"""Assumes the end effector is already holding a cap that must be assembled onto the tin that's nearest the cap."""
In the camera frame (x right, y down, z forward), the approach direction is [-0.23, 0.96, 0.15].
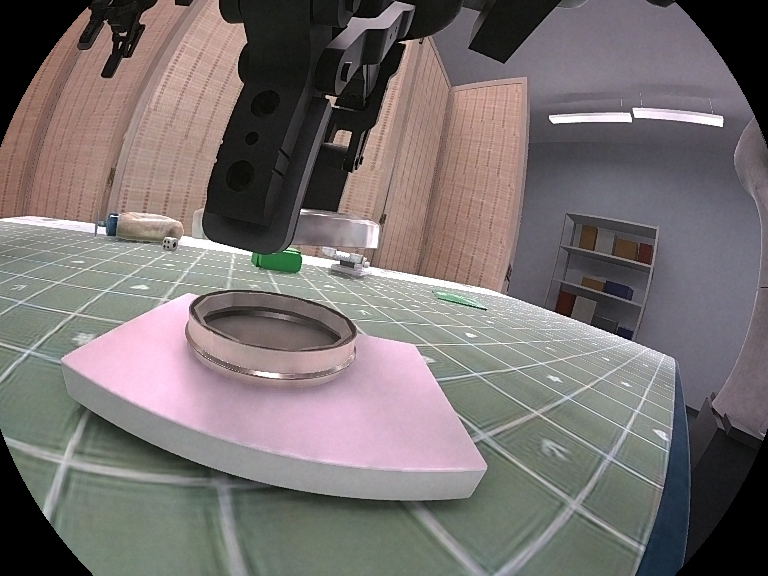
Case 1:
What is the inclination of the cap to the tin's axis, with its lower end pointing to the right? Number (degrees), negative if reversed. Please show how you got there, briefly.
Lower end at (285, 240)
10 mm back along its center line: (287, 212)
If it were straight, that would be at (291, 213)
The difference has a component of 3.5 px to the left
At about 2.76 px/mm, that's 3.5 / 2.76 = 1.3 mm
Its top leans asin(1.3 / 10) = 7° that way, so its lower end points to the right
Answer: 7
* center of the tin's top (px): (274, 313)
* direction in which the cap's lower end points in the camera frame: [-0.10, 0.98, 0.17]
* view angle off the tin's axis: 72 degrees
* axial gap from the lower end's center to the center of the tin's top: 27.1 mm
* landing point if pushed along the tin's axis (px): (273, 312)
